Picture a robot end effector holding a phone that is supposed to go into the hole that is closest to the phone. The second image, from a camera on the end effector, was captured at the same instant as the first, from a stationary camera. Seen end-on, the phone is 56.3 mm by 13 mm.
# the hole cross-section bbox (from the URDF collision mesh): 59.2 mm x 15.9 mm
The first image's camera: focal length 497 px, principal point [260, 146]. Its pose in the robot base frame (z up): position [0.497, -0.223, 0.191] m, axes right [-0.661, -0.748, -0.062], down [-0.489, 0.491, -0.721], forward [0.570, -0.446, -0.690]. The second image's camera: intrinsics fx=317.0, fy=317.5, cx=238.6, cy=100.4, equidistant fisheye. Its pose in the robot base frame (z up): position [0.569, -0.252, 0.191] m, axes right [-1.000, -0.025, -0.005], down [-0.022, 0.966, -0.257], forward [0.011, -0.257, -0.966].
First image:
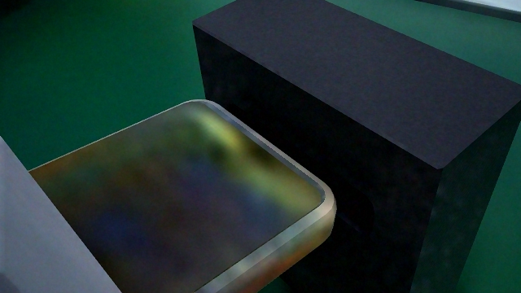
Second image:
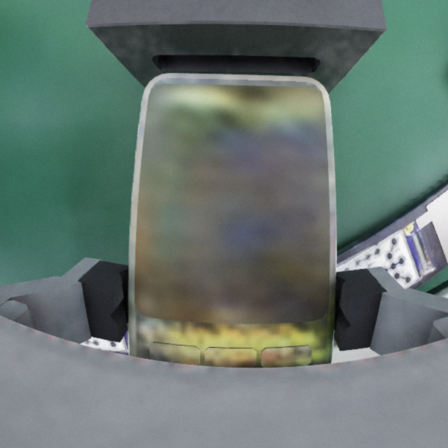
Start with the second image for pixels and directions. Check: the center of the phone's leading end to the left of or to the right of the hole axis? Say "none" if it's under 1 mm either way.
none

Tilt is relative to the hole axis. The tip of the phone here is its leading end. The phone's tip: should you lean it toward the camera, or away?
toward

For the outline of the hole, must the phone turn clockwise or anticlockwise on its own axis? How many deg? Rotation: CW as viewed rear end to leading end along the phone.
Anticlockwise, 2 degrees

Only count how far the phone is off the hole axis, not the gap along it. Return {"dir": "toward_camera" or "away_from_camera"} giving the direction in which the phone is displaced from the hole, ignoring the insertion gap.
{"dir": "toward_camera"}

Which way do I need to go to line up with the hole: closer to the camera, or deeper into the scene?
Deeper into the scene.
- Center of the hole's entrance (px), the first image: [293, 164]
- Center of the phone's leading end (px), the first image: [268, 154]
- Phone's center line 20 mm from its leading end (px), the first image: [208, 188]
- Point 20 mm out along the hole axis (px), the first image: [240, 201]
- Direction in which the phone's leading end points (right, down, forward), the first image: [0.75, -0.41, 0.52]
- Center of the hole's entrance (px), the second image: [235, 64]
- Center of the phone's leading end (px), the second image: [236, 79]
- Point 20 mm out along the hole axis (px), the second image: [234, 120]
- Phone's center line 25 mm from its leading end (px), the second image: [234, 159]
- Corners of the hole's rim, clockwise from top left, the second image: [148, 55], [323, 58], [313, 74], [159, 71]
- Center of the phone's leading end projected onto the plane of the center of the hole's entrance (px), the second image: [237, 51]
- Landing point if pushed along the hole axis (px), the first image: [294, 137]

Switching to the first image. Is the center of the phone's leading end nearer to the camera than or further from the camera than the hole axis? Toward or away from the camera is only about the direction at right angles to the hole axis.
Nearer

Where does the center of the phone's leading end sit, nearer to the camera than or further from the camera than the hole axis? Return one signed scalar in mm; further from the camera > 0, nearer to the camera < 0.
-9.6

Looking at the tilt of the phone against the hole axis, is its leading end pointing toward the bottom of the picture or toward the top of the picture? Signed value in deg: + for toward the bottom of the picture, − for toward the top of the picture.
4

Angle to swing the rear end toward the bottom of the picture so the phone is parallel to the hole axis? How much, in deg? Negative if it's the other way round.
4

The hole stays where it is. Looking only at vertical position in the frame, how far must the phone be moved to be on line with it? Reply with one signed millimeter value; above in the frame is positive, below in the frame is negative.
-6.2 mm

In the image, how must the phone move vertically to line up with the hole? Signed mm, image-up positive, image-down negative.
-6.2 mm
